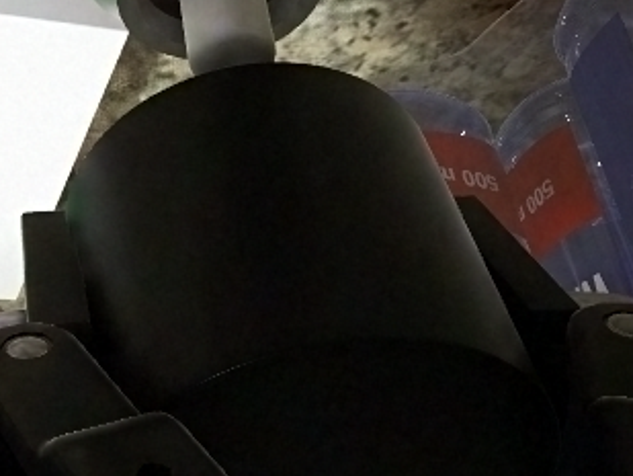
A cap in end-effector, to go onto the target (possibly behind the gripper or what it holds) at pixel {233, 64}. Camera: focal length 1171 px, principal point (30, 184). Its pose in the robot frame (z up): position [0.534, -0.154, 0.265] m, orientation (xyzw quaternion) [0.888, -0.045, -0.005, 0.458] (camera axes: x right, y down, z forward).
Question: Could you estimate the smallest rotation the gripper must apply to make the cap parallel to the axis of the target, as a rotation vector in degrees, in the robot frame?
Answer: [13, -2, 0]
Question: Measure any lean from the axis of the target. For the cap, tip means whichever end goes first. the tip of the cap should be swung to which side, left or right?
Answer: right
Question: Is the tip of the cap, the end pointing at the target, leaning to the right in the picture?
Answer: No
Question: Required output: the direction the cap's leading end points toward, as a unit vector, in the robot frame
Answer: [-0.04, -0.23, -0.97]
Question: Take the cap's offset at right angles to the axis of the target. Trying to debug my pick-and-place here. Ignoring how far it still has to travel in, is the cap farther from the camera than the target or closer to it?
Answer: Farther
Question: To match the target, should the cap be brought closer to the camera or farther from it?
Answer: Closer
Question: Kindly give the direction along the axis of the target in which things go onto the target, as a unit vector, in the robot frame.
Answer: [0.00, 0.00, -1.00]
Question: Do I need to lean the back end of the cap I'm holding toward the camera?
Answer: No.
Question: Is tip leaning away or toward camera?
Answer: away
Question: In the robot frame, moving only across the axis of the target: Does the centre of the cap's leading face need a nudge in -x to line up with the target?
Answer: yes
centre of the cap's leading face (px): (246, 211)
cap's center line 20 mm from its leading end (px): (276, 318)
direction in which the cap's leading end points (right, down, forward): [-0.05, -0.66, 0.75]
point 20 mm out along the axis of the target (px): (254, 183)
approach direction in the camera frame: [-0.03, -0.81, 0.58]
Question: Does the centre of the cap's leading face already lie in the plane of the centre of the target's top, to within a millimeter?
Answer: no
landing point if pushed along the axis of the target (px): (233, 130)
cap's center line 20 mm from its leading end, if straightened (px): (268, 339)
